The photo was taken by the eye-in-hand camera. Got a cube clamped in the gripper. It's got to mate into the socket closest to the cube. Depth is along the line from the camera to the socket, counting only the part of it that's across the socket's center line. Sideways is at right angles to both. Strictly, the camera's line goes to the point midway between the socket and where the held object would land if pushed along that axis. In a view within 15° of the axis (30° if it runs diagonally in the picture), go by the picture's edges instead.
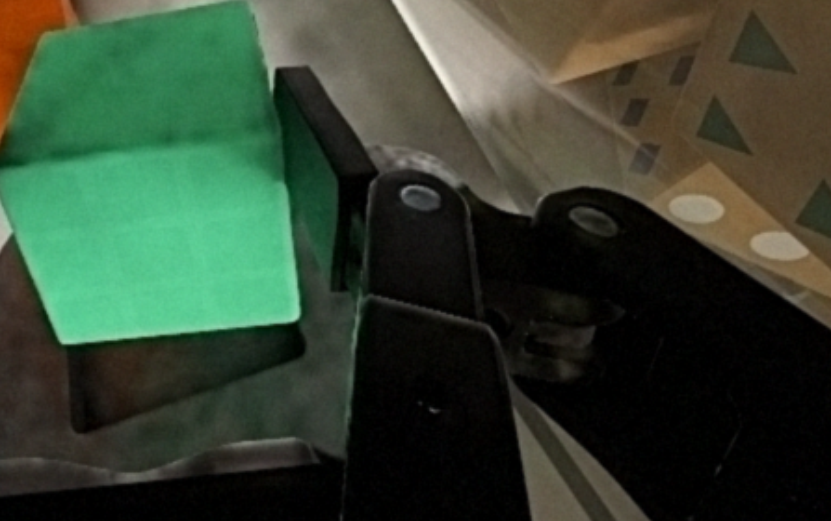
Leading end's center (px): (177, 242)
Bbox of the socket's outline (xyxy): [60, 177, 311, 439]
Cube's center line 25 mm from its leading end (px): (158, 179)
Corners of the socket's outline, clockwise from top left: (60, 240), (239, 177), (311, 354), (70, 439)
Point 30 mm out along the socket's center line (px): (138, 229)
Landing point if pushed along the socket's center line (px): (191, 277)
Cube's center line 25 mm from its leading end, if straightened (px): (152, 187)
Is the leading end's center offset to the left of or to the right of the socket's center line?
Right
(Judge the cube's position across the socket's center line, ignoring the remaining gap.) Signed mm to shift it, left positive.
8 mm
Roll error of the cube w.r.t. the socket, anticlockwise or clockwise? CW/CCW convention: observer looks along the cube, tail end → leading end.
Clockwise
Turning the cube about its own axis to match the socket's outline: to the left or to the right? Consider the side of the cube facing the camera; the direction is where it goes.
Right
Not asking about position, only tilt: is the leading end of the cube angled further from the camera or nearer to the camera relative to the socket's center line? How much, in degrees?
3.8° nearer
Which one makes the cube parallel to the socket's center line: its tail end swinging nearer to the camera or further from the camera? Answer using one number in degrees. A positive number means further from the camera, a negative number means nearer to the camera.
-3.8
